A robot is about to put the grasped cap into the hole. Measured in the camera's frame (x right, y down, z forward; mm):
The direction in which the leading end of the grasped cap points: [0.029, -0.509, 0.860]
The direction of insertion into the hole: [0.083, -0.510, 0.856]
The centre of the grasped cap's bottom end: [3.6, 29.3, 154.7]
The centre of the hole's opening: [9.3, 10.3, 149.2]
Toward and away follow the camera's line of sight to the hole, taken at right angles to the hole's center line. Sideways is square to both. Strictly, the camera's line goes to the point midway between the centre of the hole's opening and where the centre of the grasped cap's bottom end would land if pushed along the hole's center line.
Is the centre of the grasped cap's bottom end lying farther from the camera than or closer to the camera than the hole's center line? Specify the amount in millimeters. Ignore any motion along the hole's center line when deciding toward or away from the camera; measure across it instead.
Farther, 19 mm
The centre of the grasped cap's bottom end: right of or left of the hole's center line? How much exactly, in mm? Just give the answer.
Left, 5 mm
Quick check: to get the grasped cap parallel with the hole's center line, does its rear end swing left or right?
Left
